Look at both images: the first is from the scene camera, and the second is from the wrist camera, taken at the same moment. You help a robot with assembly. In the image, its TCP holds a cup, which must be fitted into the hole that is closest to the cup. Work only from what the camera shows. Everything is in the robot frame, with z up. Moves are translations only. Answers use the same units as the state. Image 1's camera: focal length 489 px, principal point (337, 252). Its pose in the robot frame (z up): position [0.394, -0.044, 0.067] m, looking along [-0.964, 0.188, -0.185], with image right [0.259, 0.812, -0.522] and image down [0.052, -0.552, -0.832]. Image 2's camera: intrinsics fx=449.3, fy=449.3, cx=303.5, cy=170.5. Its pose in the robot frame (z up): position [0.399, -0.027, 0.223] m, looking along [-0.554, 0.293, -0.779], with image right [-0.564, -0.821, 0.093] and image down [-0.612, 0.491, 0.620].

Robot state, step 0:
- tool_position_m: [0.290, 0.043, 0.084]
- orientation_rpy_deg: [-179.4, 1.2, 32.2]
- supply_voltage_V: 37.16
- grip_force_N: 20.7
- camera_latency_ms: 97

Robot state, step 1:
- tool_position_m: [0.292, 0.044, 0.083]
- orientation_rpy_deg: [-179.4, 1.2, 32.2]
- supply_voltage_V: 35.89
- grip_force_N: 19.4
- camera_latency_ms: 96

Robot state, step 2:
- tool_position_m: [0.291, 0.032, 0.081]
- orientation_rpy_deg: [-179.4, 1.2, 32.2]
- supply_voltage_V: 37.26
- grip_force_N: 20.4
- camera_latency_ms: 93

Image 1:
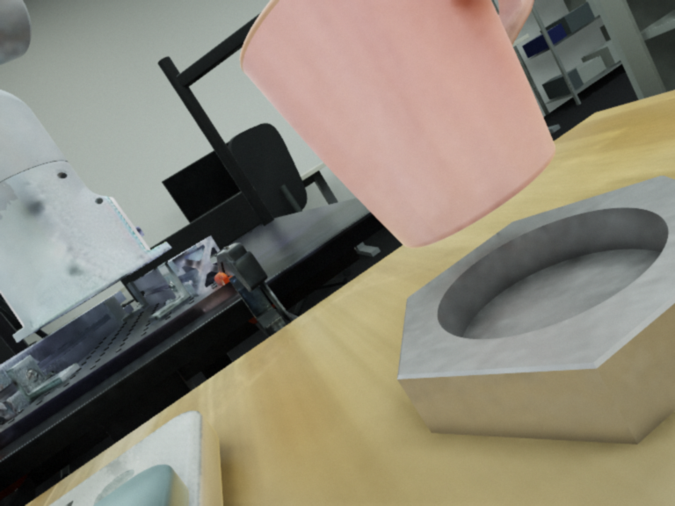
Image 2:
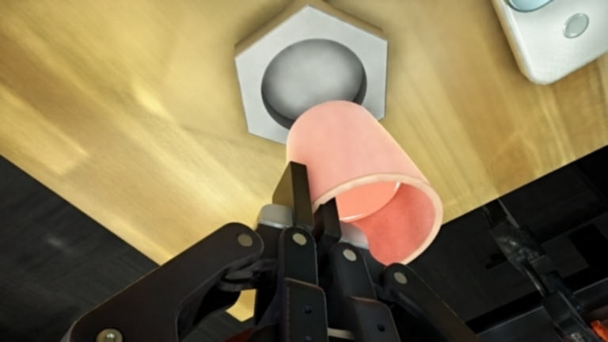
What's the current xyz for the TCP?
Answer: [0.291, 0.032, 0.081]

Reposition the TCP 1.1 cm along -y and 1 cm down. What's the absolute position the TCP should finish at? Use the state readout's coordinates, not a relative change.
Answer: [0.291, 0.021, 0.071]

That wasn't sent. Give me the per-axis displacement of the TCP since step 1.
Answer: [-0.001, -0.012, -0.002]

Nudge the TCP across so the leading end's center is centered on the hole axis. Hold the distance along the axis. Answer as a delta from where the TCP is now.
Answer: [0.020, -0.005, 0.000]
